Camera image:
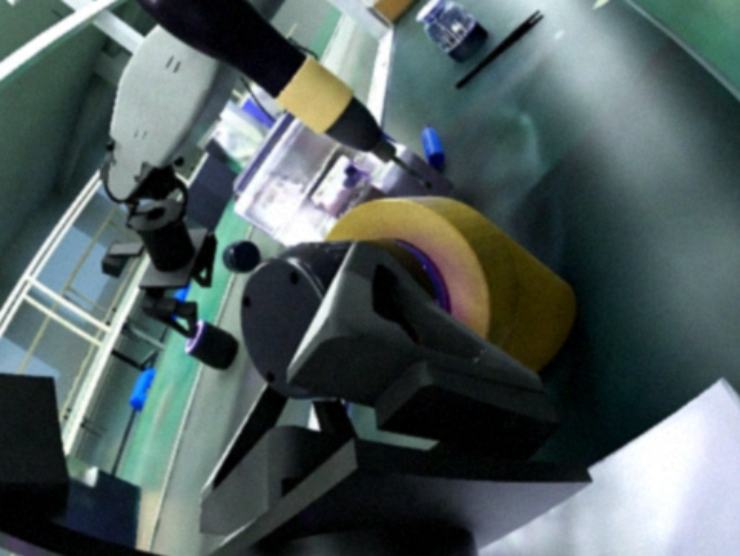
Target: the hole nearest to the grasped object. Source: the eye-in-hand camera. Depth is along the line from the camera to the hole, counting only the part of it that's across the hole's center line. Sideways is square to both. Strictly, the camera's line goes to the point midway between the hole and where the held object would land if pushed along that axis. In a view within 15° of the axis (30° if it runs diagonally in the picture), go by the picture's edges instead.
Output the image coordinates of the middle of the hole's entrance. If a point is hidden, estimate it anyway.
(391, 303)
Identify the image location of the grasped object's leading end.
(390, 302)
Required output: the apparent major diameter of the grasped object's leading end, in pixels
127 px
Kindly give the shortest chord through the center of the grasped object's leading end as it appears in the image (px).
102 px
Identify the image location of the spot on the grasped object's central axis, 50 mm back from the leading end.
(310, 323)
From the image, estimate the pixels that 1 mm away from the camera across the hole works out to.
1.8
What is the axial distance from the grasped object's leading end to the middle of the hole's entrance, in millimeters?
2.2 mm
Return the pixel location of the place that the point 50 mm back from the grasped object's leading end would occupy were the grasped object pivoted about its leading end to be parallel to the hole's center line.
(314, 330)
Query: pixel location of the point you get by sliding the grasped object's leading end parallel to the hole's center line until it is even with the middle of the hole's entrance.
(392, 301)
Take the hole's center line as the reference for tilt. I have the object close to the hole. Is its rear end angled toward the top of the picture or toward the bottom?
Top
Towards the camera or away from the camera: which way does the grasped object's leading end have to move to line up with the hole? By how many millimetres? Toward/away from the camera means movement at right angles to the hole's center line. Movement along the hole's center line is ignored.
Away, 1.2 mm
